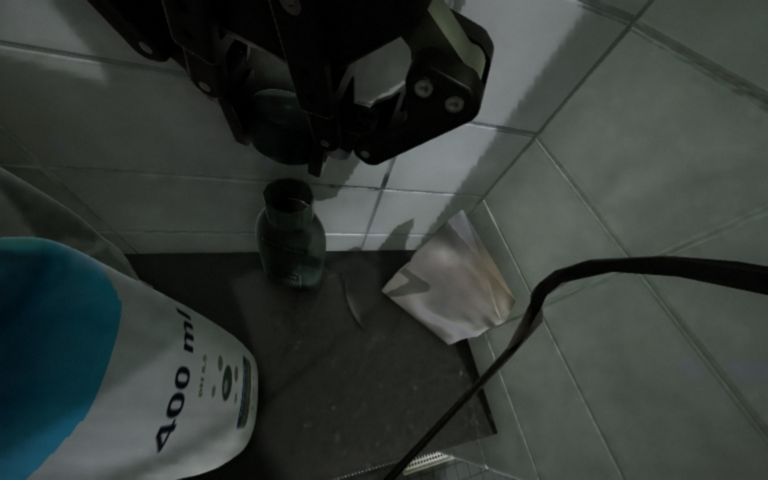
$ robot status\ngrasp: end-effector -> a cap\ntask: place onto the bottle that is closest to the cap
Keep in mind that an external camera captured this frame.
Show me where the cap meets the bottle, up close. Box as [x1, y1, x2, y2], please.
[220, 80, 380, 240]
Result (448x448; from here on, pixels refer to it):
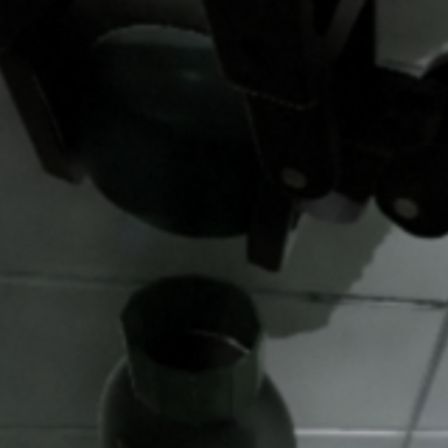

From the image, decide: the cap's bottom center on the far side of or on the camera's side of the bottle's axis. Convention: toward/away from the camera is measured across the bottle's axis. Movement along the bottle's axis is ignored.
Far side

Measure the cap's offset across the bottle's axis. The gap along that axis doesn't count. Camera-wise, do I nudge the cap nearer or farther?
nearer

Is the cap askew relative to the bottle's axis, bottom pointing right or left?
Left
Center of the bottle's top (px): (195, 322)
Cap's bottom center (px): (182, 181)
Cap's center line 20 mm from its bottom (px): (192, 97)
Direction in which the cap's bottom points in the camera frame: [-0.40, 0.51, 0.76]

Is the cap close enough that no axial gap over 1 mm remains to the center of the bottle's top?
No
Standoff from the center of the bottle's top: 3.17 cm
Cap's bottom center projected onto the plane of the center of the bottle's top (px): (190, 289)
